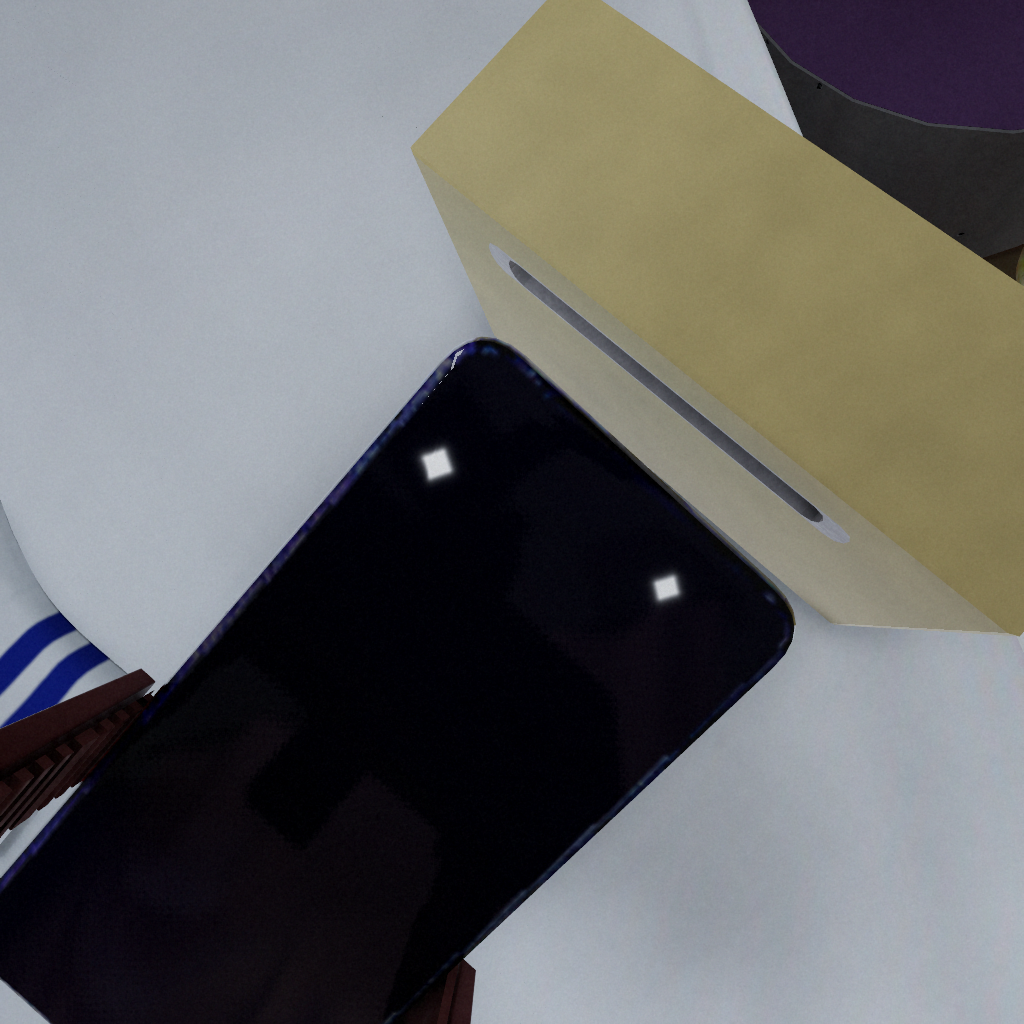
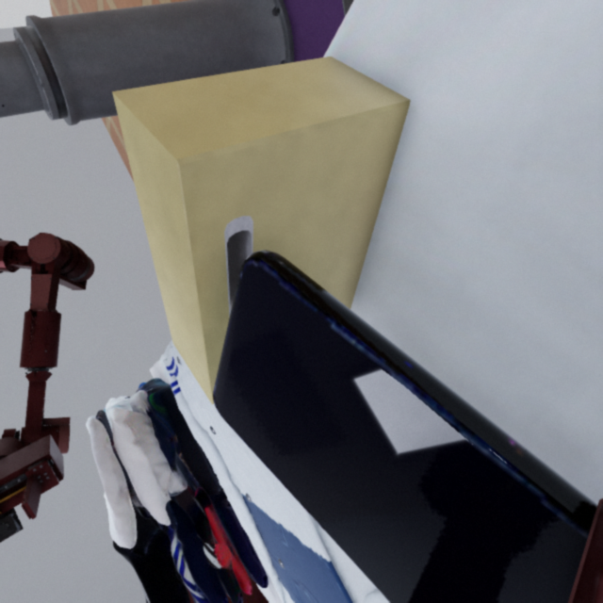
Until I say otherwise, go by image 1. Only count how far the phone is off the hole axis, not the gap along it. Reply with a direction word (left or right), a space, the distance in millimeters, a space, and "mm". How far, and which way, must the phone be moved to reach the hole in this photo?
left 9 mm
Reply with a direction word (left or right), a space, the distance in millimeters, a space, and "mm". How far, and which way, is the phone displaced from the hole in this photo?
right 9 mm
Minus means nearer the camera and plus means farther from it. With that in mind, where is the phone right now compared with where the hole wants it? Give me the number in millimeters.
-14 mm
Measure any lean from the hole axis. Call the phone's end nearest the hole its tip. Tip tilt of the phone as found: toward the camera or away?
As found, the tip is tilted 9.3° toward the camera.
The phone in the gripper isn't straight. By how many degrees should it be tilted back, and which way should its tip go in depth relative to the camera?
9.3°, tip away from the camera
